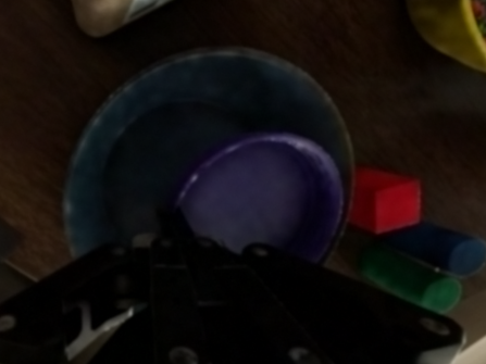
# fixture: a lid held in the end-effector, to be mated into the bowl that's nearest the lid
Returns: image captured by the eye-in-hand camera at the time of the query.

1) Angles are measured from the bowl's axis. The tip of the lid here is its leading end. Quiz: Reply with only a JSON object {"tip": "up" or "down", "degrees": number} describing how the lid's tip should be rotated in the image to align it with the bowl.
{"tip": "down", "degrees": 6}
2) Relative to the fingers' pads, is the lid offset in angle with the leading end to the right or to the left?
Left
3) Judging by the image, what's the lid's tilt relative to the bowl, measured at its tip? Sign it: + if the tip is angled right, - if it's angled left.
-6°
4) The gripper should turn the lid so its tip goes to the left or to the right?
So the tip goes to the right.
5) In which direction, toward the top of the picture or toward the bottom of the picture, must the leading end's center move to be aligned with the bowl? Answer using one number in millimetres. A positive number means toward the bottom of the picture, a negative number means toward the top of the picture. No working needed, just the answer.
+1
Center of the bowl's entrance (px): [210, 208]
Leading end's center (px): [239, 216]
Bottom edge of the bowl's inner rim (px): [199, 330]
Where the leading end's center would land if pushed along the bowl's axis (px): [225, 206]
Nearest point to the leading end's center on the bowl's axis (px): [222, 218]
